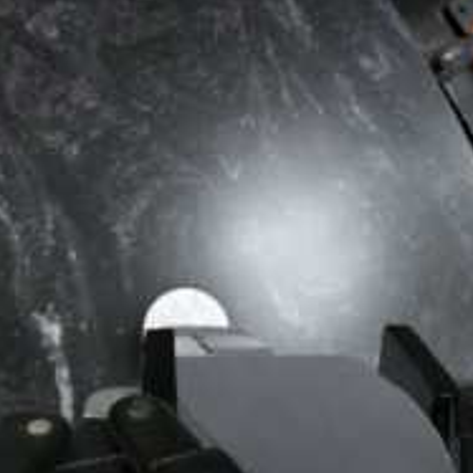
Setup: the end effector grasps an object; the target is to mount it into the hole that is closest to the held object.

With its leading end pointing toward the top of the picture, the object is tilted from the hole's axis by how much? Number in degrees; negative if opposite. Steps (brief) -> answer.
Leading end at [217, 329]
50 mm back along its center line: [230, 342]
If it were straight, that would be at [232, 315]
The difference has a component of 26.4 px toward the bottom of the picture
At about 2.44 px/mm, that's 26.4 / 2.44 = 10.8 mm
Its top leans asin(10.8 / 50) = 12° that way, so its leading end points toward the top of the picture
Answer: 12

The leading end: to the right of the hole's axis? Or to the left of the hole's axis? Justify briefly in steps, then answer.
Leading end at [217, 329], hole at [186, 330]
Gap along the axis ≈ 0.8 mm
Pushed straight in, it lands at [216, 329]
Its miss has a component of 30.5 px to the right
Scale that way ≈ 2.06 px/mm
Offset = 30.5 / 2.06 = 14.8 mm
Answer: right

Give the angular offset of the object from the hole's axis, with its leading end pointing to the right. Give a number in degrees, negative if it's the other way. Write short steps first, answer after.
Leading end at [217, 329]
50 mm back along its center line: [230, 342]
If it were straight, that would be at [232, 315]
The difference has a component of 1.7 px to the left
At about 2.43 px/mm, that's 1.7 / 2.43 = 0.7 mm
Its top leans asin(0.7 / 50) = 1° that way, so its leading end points to the right
Answer: 1
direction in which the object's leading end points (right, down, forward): [0.01, -0.02, 1.00]
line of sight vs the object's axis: 9°
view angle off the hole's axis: 8°
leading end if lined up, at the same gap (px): [186, 330]
